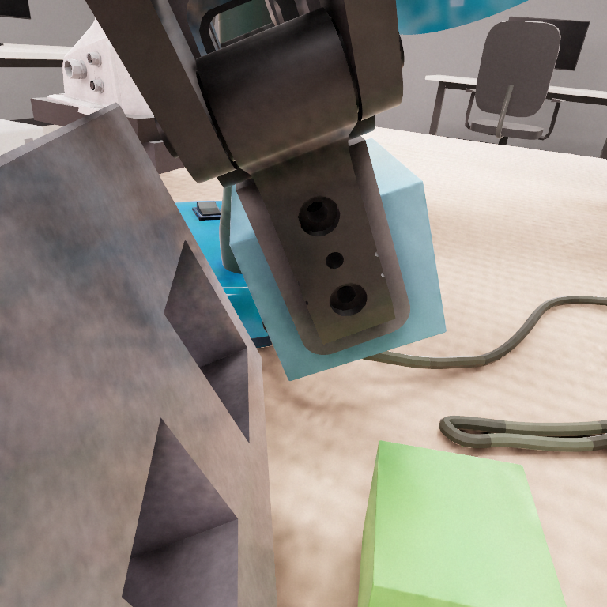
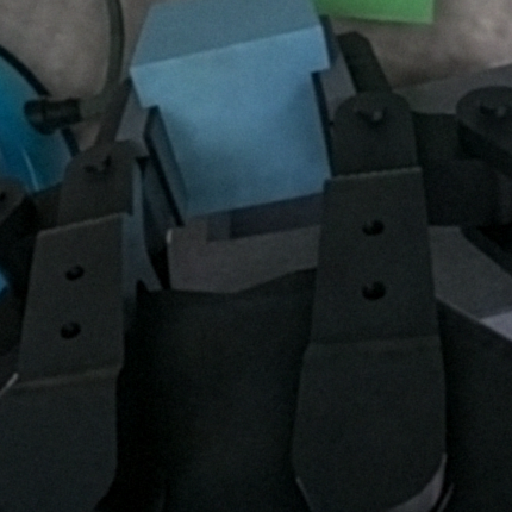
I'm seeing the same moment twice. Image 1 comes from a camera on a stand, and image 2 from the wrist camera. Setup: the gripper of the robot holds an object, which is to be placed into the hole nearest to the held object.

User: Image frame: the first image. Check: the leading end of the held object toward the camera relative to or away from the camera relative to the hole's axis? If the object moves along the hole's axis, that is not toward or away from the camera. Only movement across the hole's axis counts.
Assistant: Toward
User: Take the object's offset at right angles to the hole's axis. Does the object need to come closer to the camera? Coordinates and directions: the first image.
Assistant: No.
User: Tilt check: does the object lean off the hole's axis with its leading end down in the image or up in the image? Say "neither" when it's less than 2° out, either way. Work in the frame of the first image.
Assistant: Up
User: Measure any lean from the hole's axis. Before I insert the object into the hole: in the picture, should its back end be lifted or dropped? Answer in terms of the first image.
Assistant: Lifted
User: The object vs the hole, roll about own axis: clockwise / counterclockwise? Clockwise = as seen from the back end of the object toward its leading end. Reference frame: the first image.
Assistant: Counterclockwise
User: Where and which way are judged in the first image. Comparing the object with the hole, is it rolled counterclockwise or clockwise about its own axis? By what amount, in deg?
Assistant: Counterclockwise, 2°
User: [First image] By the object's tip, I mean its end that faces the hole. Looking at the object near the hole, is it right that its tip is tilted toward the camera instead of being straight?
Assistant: Yes
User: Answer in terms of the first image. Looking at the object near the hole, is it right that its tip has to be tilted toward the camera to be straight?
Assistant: No
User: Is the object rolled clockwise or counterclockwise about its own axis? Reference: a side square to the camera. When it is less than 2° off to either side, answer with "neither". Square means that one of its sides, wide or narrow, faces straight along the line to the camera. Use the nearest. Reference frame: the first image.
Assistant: Counterclockwise
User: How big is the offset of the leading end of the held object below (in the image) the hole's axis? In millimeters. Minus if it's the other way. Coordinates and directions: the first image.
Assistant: -8.1
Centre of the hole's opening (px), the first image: (215, 334)
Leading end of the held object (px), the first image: (258, 278)
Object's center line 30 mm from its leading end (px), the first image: (385, 235)
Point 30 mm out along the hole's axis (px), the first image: (334, 285)
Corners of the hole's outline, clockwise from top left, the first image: (185, 238), (247, 348), (249, 444), (163, 313)
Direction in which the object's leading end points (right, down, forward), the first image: [-0.95, 0.31, 0.06]
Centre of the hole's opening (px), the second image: (282, 178)
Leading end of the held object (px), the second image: (261, 156)
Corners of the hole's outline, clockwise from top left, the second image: (212, 146), (345, 121), (367, 216), (205, 242)
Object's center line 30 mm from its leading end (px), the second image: (232, 37)
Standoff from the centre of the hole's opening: 14.7 mm
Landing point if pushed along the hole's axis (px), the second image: (274, 202)
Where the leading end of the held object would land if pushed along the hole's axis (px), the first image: (199, 302)
